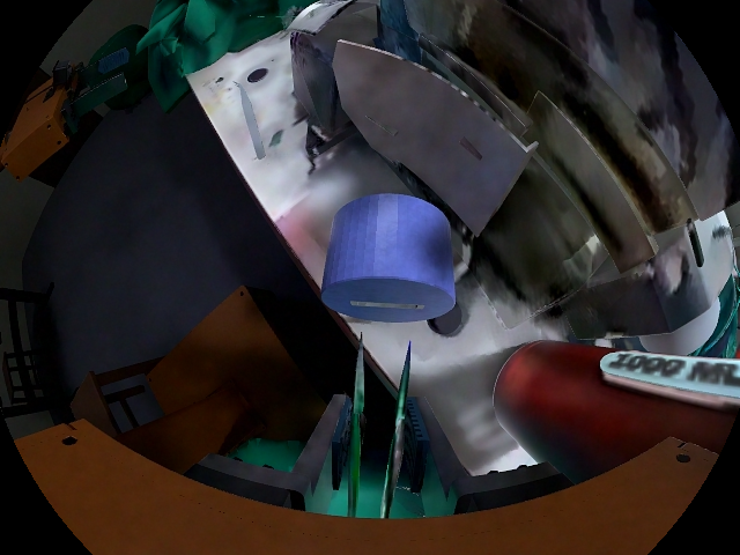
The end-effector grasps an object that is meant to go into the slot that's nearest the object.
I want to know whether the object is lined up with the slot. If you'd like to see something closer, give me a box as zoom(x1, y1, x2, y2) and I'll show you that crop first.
zoom(200, 255, 500, 555)
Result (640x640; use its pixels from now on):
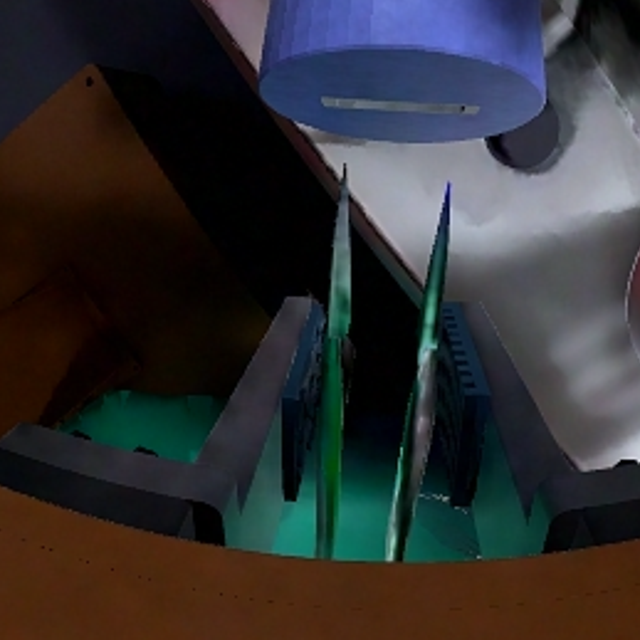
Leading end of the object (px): [398, 169]
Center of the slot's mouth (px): [400, 106]
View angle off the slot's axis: 71.6°
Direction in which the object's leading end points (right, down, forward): [0.09, -0.91, 0.40]
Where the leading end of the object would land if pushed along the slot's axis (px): [401, 117]
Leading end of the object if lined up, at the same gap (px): [397, 161]
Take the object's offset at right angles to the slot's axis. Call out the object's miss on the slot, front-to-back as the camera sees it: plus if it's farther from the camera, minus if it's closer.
+7.8 mm
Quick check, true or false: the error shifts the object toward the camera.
False
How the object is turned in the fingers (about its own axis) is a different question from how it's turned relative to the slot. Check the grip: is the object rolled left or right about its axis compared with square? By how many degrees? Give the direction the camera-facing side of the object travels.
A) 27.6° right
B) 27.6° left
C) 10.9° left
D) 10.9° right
D
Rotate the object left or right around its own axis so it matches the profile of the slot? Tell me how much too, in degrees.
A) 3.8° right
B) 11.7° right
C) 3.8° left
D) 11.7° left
D
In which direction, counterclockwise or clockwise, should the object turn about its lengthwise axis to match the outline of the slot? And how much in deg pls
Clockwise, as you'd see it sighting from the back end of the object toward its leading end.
Counterclockwise, 11.7°
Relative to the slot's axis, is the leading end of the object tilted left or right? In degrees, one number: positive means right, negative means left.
1.3
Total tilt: 1.4°
